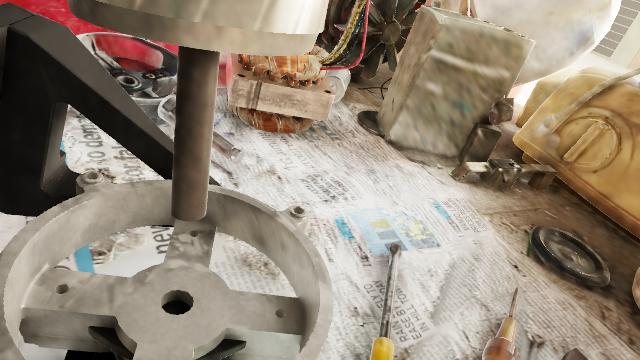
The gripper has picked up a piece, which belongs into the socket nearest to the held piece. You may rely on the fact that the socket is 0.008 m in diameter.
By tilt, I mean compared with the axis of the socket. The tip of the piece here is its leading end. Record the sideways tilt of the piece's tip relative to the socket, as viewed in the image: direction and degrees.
Right, 3.5°

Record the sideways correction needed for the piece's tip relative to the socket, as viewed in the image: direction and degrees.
Left, 3.5°

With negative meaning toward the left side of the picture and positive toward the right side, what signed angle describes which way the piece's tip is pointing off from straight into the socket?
+3.5°

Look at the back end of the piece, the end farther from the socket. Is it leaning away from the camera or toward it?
Away

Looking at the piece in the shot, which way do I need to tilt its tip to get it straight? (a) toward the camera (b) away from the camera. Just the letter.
b
